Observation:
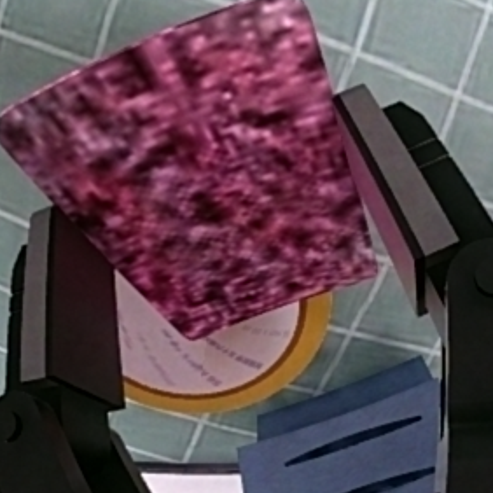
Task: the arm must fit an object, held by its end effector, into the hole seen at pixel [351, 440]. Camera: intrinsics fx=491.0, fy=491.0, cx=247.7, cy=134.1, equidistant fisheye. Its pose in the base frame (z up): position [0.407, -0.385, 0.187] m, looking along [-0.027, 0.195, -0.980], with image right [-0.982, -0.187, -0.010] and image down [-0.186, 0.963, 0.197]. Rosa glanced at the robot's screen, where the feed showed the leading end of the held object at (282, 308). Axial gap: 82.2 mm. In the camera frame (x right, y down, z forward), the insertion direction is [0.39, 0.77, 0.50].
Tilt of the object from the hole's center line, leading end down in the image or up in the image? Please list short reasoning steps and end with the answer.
Leading end at (282, 308)
50 mm back along its center line: (213, 196)
If it were straight, that would be at (199, 175)
The difference has a component of 24.0 px down in the image
At about 3.15 px/mm, that's 24.0 / 3.15 = 7.6 mm
Its tail end leans asin(7.6 / 50) = 9° that way, so its leading end points up in the image
=> Up
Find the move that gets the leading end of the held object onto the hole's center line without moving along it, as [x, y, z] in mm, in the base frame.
[0.8, 5.0, 9.7]
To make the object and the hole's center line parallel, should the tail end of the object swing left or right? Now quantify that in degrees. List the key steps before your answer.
Leading end at (282, 308)
50 mm back along its center line: (213, 196)
If it were straight, that would be at (199, 175)
The difference has a component of 15.9 px right
At about 4.69 px/mm, that's 15.9 / 4.69 = 3.4 mm
Its tail end leans asin(3.4 / 50) = 4° that way, so its leading end points left
=> Left, 4°
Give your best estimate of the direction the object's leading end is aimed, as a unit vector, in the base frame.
[-0.46, 0.74, -0.49]
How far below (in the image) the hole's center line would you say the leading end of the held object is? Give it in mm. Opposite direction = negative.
-10.8
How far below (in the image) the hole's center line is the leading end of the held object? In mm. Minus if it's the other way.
-10.8
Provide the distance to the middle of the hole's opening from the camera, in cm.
20.2 cm
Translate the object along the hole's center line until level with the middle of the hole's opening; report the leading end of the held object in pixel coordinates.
(353, 415)
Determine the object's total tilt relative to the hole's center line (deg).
10°
